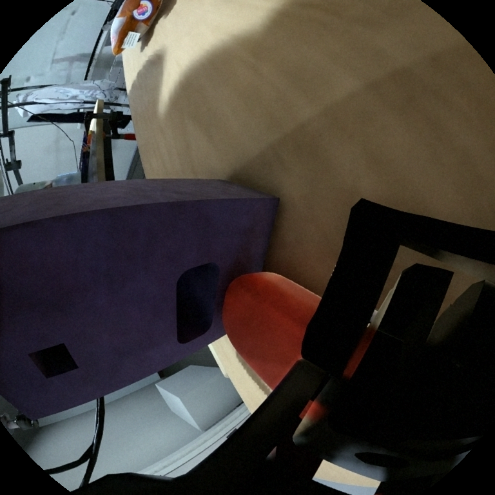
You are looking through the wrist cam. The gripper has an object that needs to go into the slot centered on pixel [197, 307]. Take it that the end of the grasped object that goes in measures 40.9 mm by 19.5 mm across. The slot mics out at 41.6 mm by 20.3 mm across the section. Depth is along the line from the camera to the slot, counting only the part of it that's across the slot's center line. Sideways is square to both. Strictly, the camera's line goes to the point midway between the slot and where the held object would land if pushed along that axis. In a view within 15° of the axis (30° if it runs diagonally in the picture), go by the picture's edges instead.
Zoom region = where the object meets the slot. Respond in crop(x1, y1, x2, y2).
crop(130, 190, 320, 380)
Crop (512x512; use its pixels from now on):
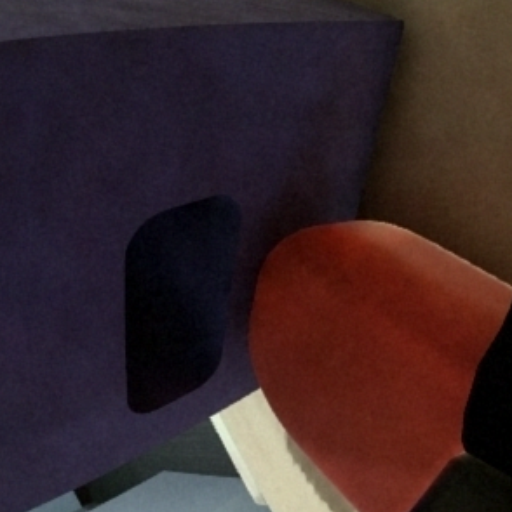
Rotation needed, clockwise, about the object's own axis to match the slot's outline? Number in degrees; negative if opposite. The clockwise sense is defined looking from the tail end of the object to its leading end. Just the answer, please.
-6.3
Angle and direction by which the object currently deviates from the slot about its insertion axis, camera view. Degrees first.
6.3° clockwise
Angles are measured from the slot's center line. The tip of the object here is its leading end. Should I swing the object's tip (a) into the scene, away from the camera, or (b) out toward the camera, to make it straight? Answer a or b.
b
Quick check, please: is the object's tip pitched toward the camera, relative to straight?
No
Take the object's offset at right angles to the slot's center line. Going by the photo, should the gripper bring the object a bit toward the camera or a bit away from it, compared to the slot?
A bit toward the camera, 15.3 mm.
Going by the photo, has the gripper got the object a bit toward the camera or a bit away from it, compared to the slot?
A bit away from the camera, 15.3 mm.
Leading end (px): (288, 287)
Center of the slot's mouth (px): (180, 316)
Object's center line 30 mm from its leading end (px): (407, 390)
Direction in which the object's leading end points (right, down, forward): [-0.60, -0.36, 0.71]
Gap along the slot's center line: 0.27 cm
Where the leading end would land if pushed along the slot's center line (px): (278, 280)
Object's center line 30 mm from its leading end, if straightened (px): (425, 387)
